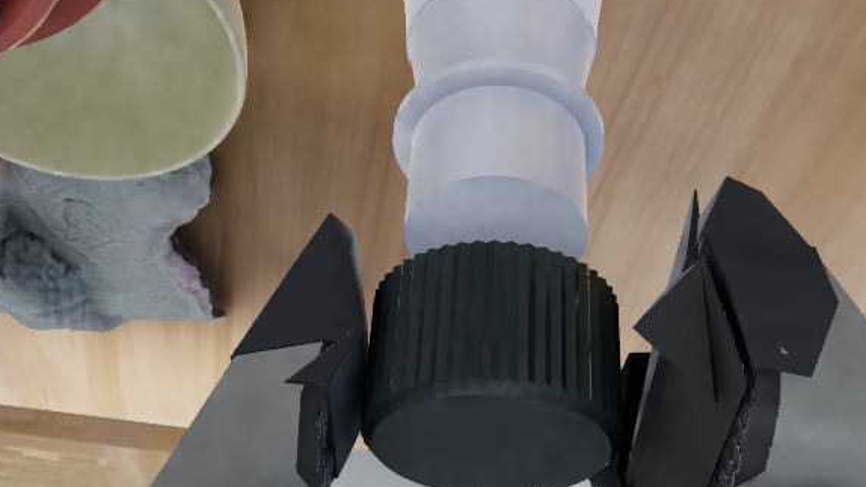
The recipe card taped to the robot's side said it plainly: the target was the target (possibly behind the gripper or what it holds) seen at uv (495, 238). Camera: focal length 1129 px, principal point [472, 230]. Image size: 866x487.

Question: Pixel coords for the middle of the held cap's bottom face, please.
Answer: [495, 309]

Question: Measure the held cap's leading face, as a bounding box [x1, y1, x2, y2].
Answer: [374, 239, 618, 368]

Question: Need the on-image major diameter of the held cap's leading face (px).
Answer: 244

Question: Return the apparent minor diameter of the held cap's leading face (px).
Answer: 128

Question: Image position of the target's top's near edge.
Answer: [497, 175]

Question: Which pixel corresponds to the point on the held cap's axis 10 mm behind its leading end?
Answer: [493, 378]

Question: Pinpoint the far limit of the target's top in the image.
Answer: [494, 293]

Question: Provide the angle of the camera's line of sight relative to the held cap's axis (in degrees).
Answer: 59

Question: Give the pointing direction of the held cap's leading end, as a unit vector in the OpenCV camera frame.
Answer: [0.04, -0.81, 0.58]

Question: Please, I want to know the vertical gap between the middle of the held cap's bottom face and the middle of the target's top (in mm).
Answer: 16

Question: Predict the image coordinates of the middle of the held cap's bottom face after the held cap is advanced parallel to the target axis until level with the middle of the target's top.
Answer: [498, 214]

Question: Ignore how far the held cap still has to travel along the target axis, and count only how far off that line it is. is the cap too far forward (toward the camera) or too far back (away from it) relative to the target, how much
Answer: too far forward, 5 mm

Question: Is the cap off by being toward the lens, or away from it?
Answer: Toward the lens, 5 mm.

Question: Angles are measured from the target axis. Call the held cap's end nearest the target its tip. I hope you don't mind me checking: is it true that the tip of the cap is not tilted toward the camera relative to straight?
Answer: No

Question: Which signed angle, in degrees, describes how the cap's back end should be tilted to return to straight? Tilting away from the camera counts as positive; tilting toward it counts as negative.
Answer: -4°

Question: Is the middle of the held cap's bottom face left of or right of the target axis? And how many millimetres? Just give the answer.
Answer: 0 mm
